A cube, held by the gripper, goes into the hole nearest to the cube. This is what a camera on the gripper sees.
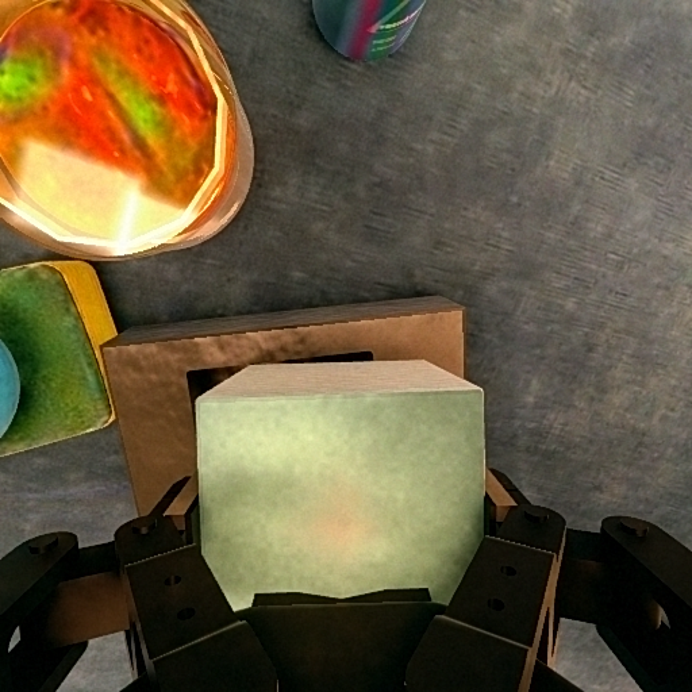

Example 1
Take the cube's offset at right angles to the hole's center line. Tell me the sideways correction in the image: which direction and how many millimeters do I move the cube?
Left, 19.7 mm
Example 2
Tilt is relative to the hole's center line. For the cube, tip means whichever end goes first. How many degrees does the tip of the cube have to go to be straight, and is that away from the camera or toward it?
11°, toward the camera
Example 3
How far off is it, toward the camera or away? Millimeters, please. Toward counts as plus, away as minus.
+3.0 mm
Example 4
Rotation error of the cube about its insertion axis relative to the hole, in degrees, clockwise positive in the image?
+4
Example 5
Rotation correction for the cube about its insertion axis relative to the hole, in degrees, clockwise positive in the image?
-4
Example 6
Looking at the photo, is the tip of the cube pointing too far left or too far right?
It's pointing too far right.
